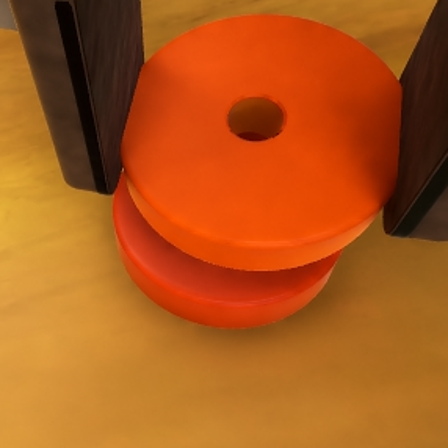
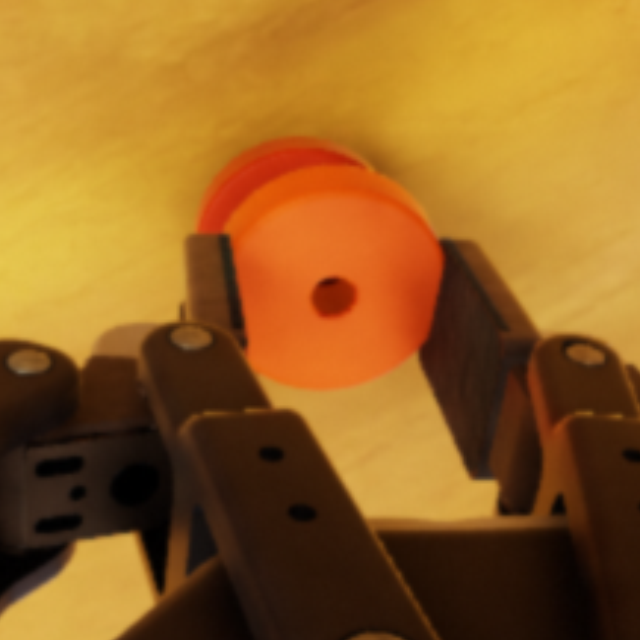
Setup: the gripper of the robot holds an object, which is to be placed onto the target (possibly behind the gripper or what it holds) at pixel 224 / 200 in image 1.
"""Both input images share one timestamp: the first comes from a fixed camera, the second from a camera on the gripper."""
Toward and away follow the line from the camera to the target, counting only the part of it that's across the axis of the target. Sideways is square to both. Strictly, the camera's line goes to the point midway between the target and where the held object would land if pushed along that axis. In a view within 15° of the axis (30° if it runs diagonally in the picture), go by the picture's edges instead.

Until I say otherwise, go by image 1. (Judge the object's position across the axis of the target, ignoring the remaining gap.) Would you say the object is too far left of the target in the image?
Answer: No
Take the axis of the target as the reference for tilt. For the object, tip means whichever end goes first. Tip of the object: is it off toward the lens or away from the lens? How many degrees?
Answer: Away from the lens, 9°
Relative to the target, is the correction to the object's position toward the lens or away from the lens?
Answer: Toward the lens
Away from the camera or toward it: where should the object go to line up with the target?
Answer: Toward it
